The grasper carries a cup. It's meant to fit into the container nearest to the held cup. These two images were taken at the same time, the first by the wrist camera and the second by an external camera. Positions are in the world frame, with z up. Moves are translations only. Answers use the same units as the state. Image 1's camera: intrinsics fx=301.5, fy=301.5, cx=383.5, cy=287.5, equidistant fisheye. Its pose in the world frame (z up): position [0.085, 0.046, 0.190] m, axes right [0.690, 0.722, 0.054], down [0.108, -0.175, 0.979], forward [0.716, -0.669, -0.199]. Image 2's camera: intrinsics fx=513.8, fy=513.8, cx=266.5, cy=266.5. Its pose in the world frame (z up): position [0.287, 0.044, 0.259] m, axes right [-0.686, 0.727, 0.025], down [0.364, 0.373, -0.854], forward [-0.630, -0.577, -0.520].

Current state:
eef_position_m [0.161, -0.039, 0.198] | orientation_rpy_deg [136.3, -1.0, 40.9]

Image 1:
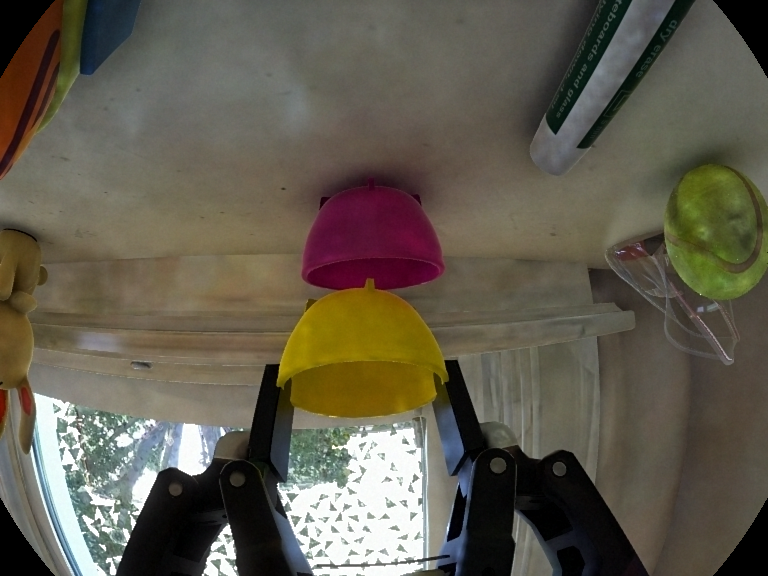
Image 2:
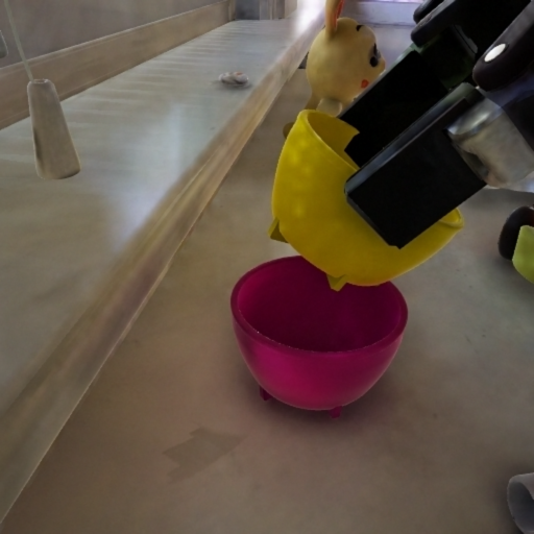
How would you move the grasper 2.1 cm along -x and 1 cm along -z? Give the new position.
[0.140, -0.039, 0.188]

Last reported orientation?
[136.3, -1.0, 40.9]
